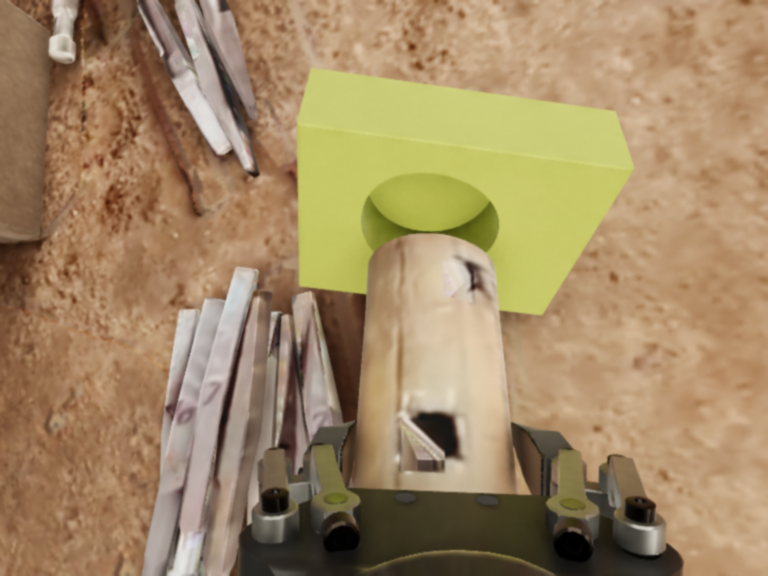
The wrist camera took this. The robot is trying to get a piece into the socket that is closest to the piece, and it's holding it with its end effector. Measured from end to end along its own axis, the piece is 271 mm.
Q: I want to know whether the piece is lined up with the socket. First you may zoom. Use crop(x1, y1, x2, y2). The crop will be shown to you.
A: crop(100, 70, 550, 520)
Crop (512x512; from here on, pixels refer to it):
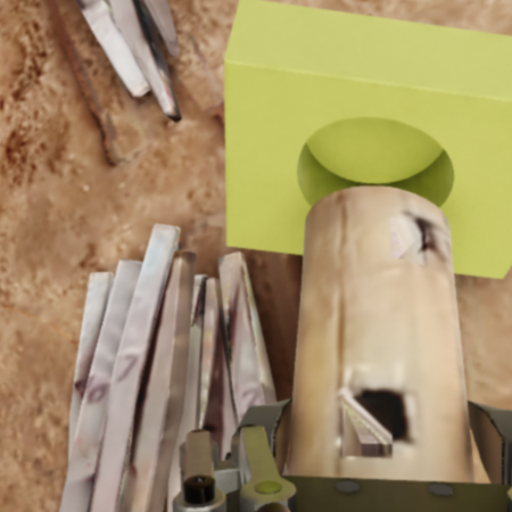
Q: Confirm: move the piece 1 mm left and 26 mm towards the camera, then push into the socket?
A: Not yet. Tilt the piece's rear end 4 degrees towards the camera, pivoting on its leading end. Then make that move, and guide it straight in.
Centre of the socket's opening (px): (371, 179)
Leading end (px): (373, 229)
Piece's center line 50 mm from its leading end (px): (374, 333)
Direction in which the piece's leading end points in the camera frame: [0.04, -0.83, 0.55]
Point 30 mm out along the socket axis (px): (370, 237)
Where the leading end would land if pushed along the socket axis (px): (373, 221)
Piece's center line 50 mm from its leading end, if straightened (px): (372, 329)
